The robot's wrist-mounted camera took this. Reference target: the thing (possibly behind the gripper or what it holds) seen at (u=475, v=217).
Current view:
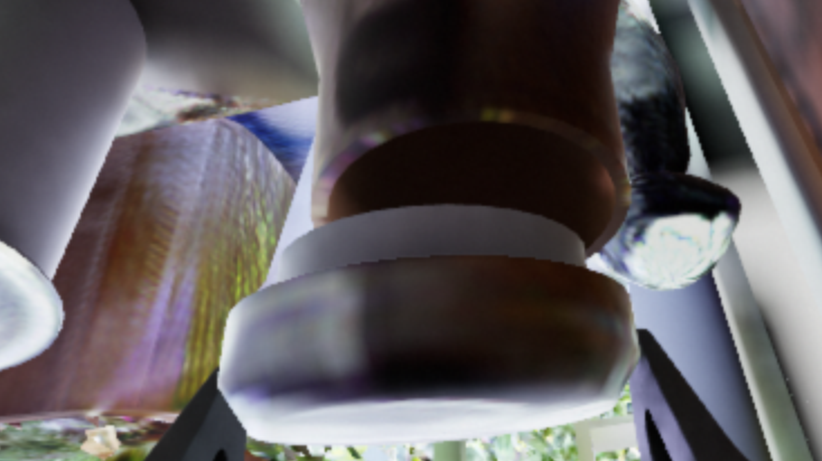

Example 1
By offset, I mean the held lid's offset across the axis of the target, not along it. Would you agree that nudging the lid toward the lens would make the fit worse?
Yes
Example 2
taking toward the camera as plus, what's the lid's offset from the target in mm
+9 mm
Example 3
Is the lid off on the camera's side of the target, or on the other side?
the camera's side
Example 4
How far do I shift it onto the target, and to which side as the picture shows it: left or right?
9 mm to the right
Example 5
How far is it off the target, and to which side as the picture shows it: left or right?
9 mm to the left
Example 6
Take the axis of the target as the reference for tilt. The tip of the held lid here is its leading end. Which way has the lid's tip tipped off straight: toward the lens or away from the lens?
Toward the lens, by 10.9°.
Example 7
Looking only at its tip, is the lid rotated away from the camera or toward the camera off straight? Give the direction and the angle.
Toward the camera, 10.9°
